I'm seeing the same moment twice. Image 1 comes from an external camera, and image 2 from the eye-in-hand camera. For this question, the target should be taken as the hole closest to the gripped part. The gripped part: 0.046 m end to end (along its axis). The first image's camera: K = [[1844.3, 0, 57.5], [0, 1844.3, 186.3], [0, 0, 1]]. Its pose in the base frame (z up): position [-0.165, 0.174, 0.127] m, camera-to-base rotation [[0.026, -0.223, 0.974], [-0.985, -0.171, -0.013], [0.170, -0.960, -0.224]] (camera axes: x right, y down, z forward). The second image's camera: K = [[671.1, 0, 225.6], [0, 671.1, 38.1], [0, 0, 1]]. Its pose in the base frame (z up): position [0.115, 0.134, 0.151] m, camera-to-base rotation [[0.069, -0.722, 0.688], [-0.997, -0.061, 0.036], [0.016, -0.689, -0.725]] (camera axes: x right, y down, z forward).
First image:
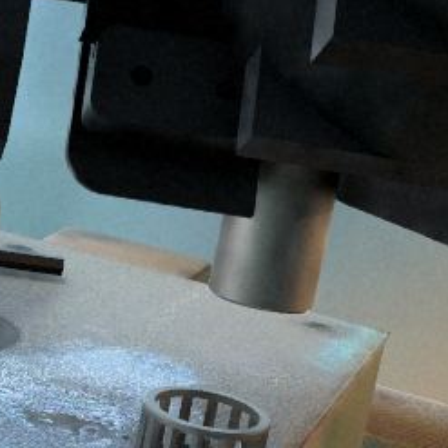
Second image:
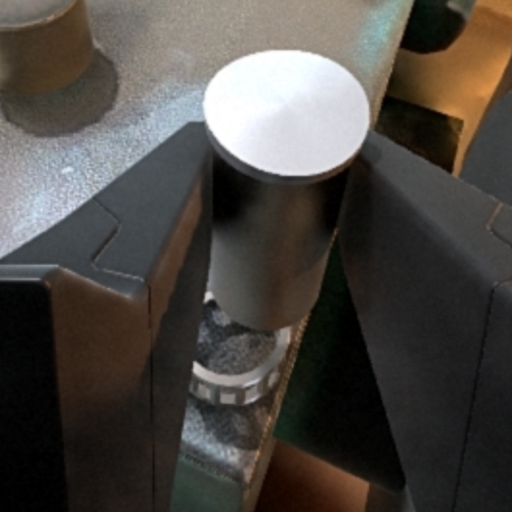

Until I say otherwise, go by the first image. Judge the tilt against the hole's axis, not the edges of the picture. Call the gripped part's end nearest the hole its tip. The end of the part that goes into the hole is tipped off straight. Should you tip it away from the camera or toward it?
away
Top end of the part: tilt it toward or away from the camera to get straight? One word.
toward
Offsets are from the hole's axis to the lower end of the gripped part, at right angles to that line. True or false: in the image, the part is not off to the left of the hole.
True
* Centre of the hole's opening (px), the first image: [207, 408]
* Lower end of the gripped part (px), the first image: [260, 299]
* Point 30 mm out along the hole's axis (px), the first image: [237, 258]
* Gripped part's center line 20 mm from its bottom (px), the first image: [281, 195]
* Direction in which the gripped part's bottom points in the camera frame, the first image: [-0.18, 0.97, 0.17]
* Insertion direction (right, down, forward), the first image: [-0.17, 0.96, 0.22]
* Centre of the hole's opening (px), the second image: [229, 321]
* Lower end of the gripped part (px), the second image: [264, 276]
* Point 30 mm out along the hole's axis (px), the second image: [233, 254]
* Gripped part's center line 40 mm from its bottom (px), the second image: [282, 132]
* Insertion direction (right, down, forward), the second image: [-0.02, 0.69, 0.72]
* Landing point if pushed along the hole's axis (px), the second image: [257, 325]
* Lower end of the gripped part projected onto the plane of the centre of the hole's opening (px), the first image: [236, 414]
